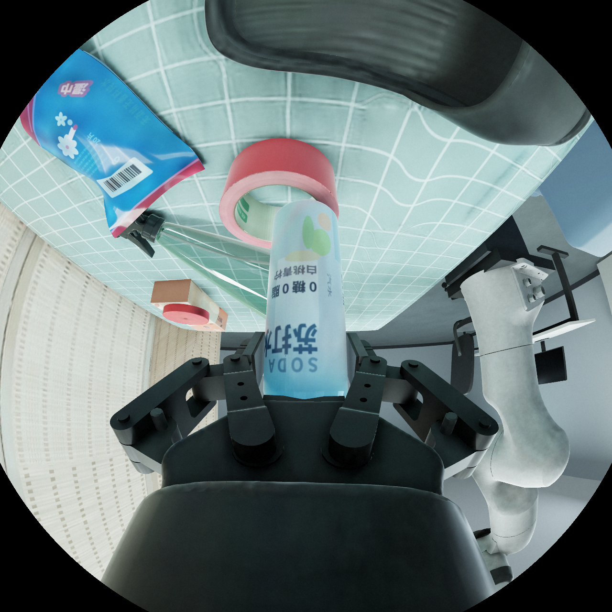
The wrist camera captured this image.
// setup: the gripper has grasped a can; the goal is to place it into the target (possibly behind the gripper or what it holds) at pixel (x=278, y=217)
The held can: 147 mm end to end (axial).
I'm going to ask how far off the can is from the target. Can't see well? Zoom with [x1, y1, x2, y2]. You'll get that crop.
[100, 140, 480, 520]
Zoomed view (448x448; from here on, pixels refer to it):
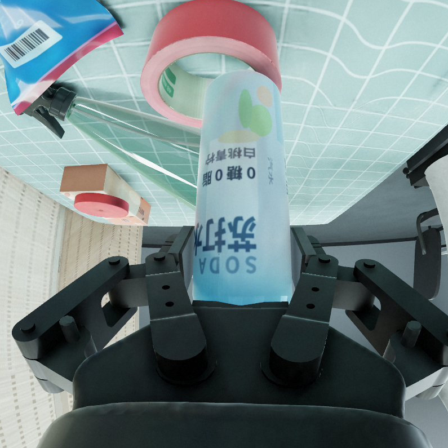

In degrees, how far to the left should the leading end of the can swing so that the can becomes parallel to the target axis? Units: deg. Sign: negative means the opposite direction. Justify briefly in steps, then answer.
Leading end at (242, 90)
50 mm back along its center line: (242, 152)
If it were straight, that would be at (243, 153)
The difference has a component of 0.8 px to the left
At about 1.65 px/mm, that's 0.8 / 1.65 = 0.5 mm
Its back end leans asin(0.5 / 50) = 1° that way, so its leading end points to the right
So: 1

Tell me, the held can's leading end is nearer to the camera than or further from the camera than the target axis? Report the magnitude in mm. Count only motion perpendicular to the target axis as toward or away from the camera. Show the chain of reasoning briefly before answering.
Leading end at (242, 90), target at (210, 91)
Gap along the axis ≈ 2.5 mm
Pushed straight in, it lands at (242, 87)
Its miss has a component of 4.3 px nearer to the camera
Scale that way ≈ 0.91 px/mm
Offset = 4.3 / 0.91 = 4.7 mm
So: Nearer, 4.7 mm

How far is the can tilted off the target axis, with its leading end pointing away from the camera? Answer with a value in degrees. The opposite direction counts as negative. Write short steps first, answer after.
If it were straight, the can would be seen about 49° from end-on
It's seen about 48° from end-on
Its back end leans 49 - 48 = 1° nearer to the camera, so its leading end points further from the camera
So: 1

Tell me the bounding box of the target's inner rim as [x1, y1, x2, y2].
[159, 53, 262, 119]
